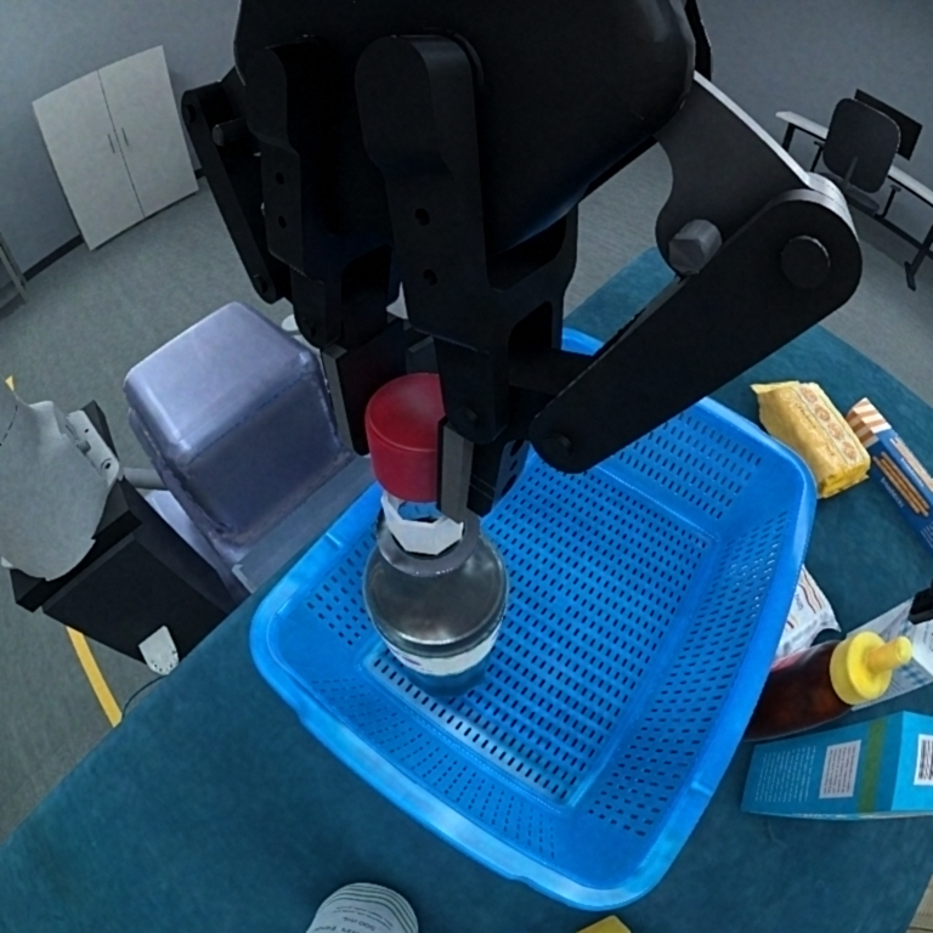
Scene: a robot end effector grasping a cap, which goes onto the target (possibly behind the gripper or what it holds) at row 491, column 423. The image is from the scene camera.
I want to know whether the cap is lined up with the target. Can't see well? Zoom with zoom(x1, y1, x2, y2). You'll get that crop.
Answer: zoom(300, 350, 510, 560)
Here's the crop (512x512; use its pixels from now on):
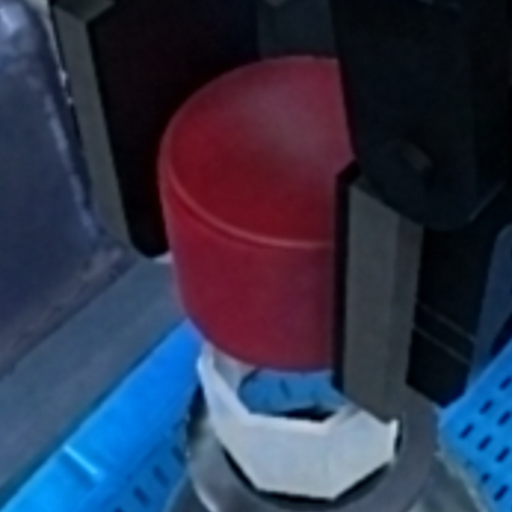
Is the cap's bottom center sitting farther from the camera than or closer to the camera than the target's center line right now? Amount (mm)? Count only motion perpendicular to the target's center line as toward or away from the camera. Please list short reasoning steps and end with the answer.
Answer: Bottom at [301, 268], target at [300, 343]
Gap along the axis ≈ 3.5 mm
Pushed straight on, it lands at [303, 286]
Its miss has a component of 57.0 px farther from the camera
Scale that way ≈ 7.1 px/mm
Offset = 57.0 / 7.1 = 8.0 mm
=> Farther, 8.0 mm
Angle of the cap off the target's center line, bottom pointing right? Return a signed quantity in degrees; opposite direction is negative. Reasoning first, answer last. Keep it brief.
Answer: Bottom at [301, 268]
20 mm back along its center line: [297, 147]
If it were straight, that would be at [289, 156]
The difference has a component of 8.9 px right
At about 9.65 px/mm, that's 8.9 / 9.65 = 0.9 mm
Its back end leans asin(0.9 / 20) = 3° that way, so its bottom points left
=> -3
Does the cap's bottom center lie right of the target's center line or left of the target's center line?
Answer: Right
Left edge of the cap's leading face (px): [175, 279]
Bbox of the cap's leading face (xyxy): [176, 177, 427, 373]
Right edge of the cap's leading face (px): [426, 258]
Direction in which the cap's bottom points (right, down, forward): [-0.05, 0.62, 0.78]
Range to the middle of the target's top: 13.4 cm
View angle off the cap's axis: 39°
